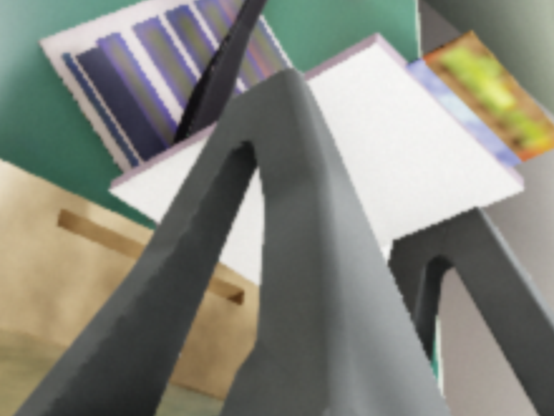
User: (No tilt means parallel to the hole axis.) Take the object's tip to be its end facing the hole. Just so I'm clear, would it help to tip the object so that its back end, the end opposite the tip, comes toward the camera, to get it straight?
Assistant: Yes

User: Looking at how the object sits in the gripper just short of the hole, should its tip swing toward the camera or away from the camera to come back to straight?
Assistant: Its tip should swing 3° away from the camera.

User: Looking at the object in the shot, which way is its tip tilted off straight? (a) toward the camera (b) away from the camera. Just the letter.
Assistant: a

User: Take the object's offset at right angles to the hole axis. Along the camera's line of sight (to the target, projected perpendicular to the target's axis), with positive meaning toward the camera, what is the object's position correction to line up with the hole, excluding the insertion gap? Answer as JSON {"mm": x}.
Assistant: {"mm": 6.7}

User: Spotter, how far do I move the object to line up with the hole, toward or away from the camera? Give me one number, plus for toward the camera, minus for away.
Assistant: +6.7 mm

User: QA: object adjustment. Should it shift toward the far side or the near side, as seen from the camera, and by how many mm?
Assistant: Near side, 6.7 mm

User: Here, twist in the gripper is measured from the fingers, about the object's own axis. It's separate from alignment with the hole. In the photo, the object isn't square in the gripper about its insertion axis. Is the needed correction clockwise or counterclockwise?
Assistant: Counterclockwise

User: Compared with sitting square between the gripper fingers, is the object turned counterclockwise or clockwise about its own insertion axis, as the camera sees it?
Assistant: Clockwise

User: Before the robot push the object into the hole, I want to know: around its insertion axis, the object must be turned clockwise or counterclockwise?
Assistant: Counterclockwise
